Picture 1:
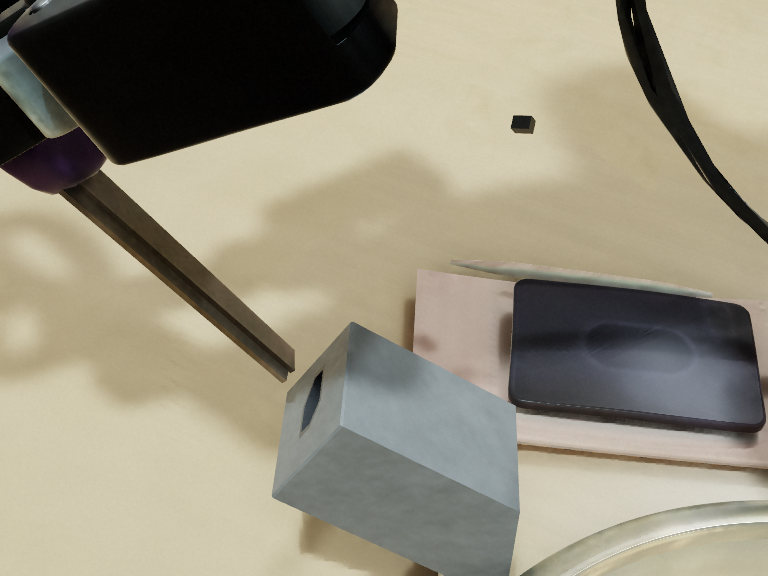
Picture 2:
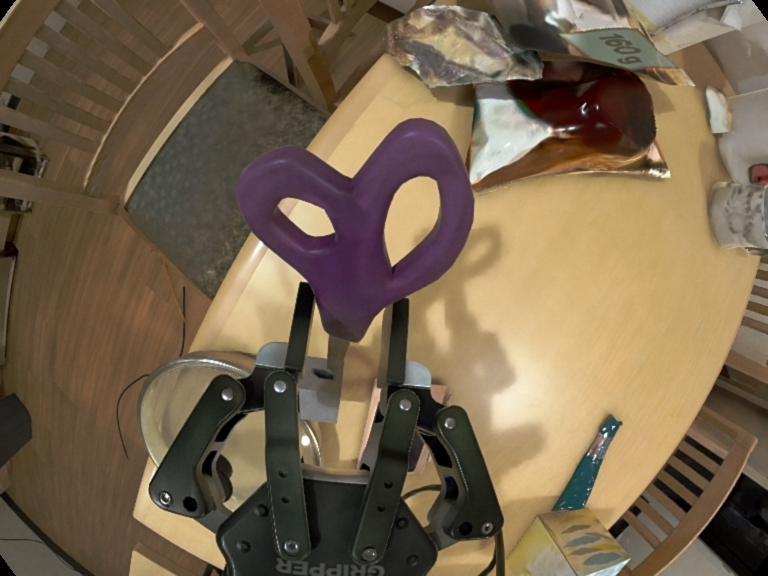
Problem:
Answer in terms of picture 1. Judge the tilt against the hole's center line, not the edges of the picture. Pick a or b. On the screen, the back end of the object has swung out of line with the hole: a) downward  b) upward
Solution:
b
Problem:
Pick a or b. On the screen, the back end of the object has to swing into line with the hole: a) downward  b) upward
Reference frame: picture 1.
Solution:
a
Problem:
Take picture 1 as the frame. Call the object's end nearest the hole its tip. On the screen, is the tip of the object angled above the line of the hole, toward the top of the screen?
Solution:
No
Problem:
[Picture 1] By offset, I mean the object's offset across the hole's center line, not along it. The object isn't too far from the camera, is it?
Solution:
Yes, it is.
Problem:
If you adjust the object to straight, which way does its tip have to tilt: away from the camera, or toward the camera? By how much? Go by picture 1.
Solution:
Toward the camera, 10.8 degrees
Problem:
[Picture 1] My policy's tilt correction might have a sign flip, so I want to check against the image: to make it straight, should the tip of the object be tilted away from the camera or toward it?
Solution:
The tip should be tilted toward the camera.
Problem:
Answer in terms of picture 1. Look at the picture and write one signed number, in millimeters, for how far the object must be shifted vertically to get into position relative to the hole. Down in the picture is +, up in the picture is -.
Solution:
+4.4 mm
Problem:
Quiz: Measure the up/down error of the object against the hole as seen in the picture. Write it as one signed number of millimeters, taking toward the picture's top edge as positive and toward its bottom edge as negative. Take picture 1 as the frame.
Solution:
+4.4 mm
